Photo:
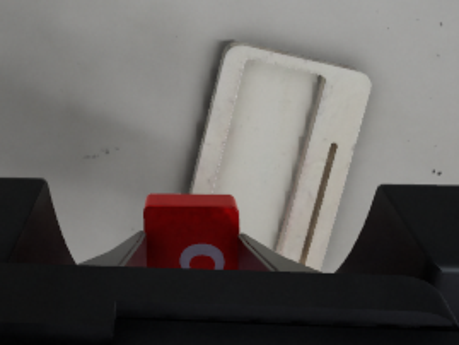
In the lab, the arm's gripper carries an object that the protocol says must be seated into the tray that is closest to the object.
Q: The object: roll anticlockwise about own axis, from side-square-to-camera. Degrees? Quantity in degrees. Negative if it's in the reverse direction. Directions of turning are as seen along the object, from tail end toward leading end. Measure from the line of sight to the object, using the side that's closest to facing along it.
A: -1
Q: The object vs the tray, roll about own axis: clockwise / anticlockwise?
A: Anticlockwise
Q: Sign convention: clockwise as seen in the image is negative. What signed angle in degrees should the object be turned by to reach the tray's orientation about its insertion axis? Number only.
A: -14
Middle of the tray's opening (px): (256, 182)
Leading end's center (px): (191, 240)
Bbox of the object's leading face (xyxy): [145, 193, 238, 288]
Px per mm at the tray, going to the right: 2.4
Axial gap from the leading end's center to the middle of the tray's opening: 3.6 cm
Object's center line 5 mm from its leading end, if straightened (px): (191, 250)
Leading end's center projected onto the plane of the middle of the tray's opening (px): (189, 183)
